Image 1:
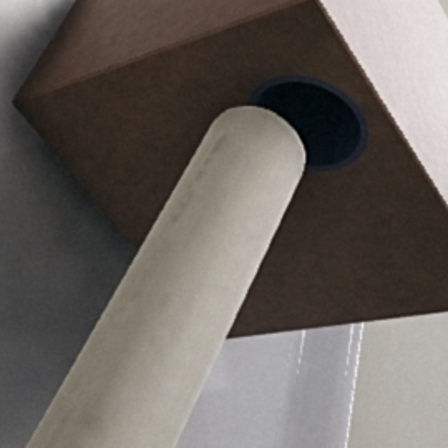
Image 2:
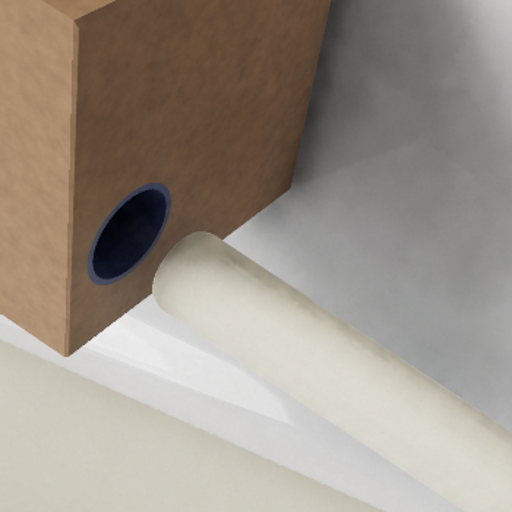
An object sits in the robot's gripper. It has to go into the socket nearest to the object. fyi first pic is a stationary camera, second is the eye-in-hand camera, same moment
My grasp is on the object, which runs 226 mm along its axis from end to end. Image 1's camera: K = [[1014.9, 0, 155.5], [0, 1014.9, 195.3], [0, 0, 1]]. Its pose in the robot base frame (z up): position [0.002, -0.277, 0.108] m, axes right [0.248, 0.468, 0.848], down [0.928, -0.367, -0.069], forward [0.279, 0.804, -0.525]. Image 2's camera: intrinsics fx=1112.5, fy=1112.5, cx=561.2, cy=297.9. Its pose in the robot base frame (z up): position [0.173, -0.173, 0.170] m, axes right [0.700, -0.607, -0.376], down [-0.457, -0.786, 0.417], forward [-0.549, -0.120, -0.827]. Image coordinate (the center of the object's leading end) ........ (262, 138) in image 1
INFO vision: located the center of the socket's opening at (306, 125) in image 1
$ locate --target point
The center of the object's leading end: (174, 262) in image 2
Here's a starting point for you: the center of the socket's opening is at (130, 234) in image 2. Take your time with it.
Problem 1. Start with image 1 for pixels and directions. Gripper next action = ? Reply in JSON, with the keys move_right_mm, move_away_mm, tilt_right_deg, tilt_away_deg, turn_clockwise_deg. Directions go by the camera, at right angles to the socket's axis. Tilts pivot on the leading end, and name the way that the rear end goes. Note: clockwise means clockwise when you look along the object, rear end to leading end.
{"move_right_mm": 5.2, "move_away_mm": 0.6, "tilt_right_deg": 4, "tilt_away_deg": 1, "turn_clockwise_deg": 0}

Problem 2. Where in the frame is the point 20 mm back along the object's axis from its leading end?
(210, 238)

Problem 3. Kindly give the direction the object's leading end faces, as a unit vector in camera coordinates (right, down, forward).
[0.40, -0.68, 0.62]

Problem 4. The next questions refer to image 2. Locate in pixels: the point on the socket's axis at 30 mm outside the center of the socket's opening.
(290, 340)

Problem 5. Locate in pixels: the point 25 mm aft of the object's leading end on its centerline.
(306, 350)

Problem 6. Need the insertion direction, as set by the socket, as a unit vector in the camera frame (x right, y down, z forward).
[-0.84, -0.53, 0.11]

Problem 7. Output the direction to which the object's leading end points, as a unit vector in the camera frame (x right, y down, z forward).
[-0.84, -0.55, 0.04]

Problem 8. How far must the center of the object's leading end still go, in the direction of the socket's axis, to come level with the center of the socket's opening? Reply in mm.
6.0 mm

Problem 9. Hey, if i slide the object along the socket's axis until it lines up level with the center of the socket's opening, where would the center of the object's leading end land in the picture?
(143, 242)

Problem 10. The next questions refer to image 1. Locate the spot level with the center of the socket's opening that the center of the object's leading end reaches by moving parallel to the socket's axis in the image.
(273, 110)

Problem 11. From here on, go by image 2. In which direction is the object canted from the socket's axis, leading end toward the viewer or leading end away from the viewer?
Toward
